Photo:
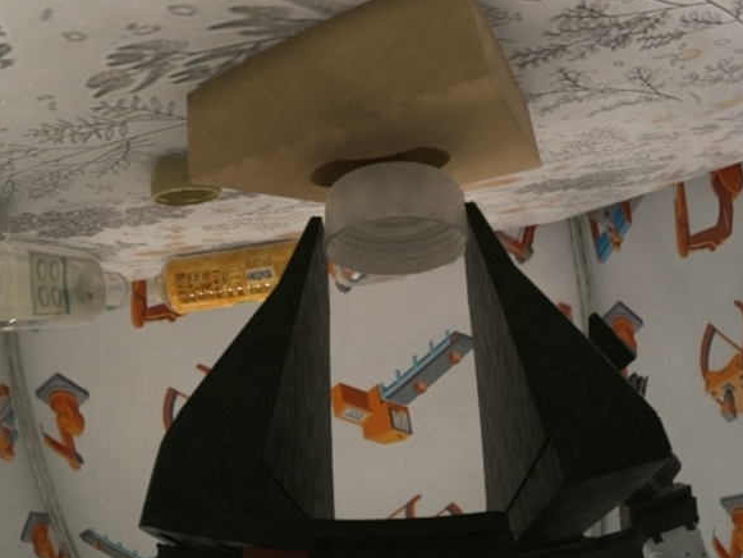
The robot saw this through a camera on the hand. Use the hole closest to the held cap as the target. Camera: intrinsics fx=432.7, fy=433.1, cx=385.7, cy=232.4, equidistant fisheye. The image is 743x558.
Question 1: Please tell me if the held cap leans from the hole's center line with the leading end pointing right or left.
right
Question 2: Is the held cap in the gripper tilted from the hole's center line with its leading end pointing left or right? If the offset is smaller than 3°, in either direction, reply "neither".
right
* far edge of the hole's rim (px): [383, 185]
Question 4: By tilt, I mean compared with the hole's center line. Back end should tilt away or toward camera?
away
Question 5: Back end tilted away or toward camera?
toward
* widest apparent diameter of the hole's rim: 143 px
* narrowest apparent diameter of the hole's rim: 36 px
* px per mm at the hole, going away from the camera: 0.9
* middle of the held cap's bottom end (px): [394, 198]
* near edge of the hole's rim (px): [376, 149]
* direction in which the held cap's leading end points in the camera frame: [-0.04, -0.90, 0.43]
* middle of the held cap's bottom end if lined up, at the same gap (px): [384, 199]
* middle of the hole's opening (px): [380, 170]
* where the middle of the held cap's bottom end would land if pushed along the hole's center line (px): [390, 169]
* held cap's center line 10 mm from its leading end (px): [396, 229]
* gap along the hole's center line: 8.8 mm
